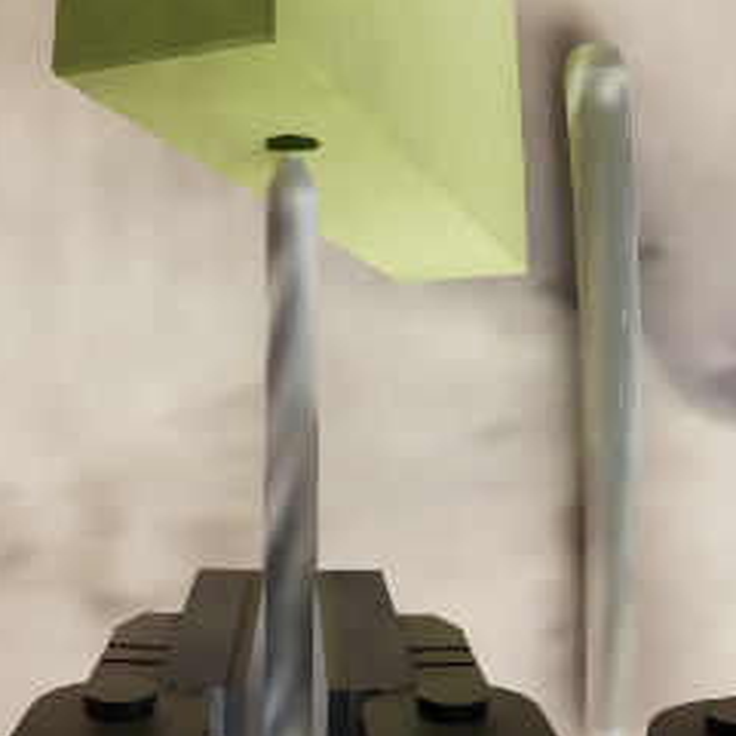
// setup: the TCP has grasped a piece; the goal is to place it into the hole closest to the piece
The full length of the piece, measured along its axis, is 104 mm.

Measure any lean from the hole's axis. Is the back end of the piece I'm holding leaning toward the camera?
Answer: No.
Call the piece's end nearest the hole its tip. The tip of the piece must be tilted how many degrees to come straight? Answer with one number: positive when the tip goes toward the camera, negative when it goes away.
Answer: -13°
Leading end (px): x=291, y=157
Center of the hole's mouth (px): x=290, y=144
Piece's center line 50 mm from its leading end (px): x=289, y=660
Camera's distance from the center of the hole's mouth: 11.8 cm
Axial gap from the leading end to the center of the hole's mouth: 1.3 mm
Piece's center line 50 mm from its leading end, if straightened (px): x=286, y=688
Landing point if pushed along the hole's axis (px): x=291, y=144
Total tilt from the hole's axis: 13°
